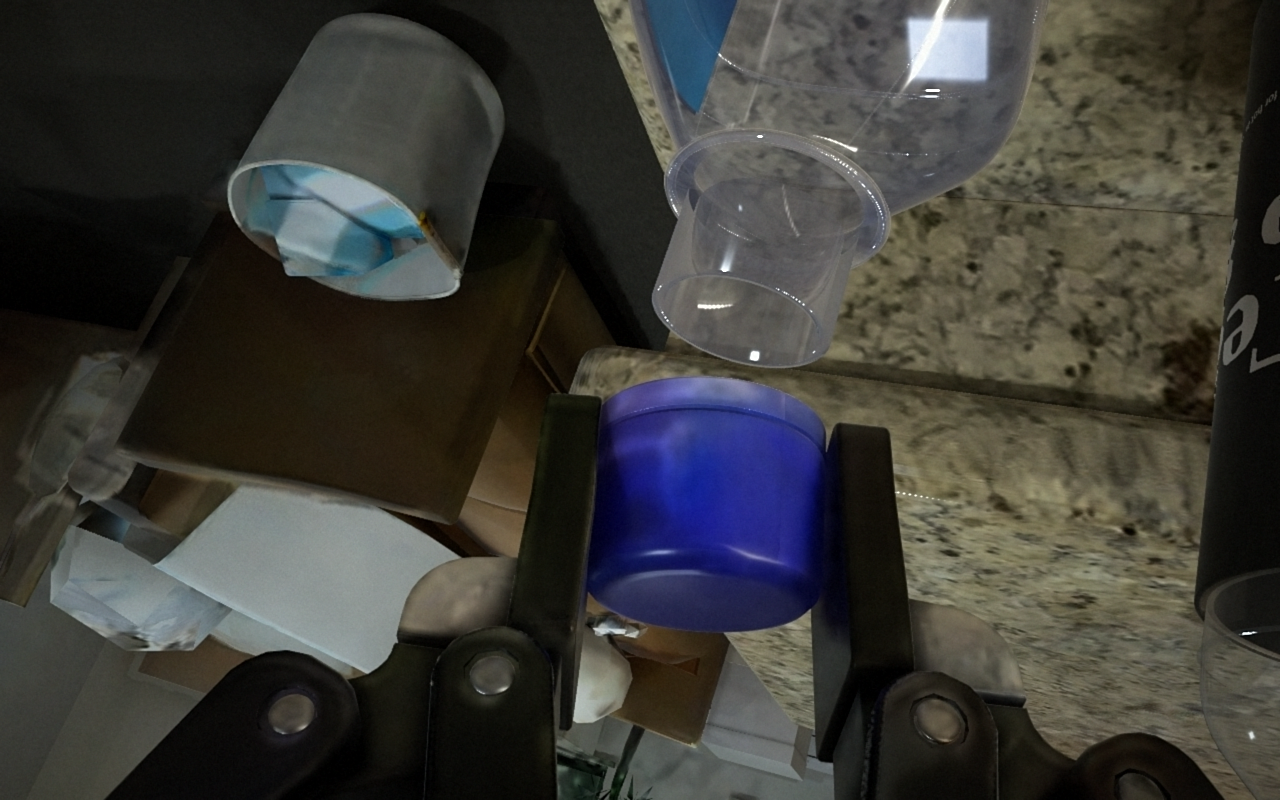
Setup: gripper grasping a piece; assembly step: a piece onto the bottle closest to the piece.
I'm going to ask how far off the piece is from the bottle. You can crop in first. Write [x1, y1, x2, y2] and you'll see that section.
[490, 240, 940, 690]
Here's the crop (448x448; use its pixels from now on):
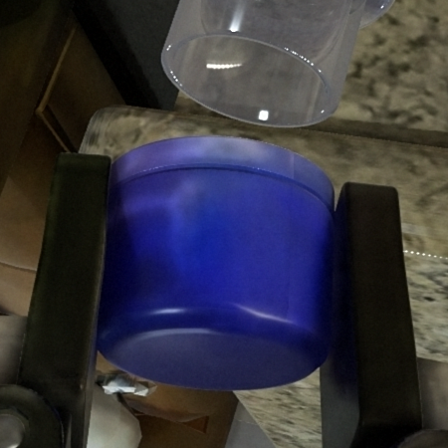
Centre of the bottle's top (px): x=249, y=81
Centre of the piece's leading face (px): x=218, y=191
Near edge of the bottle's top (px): x=262, y=36
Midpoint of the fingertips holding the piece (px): x=214, y=215
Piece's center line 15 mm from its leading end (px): x=211, y=297
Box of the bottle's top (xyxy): [162, 28, 339, 127]
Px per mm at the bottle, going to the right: 7.3
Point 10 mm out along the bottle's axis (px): x=229, y=144
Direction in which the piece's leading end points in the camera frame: [0.08, -0.88, 0.47]
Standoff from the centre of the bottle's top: 16 mm
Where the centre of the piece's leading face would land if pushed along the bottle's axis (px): x=249, y=87

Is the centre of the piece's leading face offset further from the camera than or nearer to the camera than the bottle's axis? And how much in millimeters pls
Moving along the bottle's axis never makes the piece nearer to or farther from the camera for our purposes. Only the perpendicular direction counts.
2 mm further

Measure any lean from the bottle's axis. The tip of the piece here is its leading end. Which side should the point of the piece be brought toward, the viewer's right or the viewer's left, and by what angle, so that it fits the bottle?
The viewer's right, 12°

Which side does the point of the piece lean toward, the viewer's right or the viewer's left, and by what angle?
The viewer's left, 12°
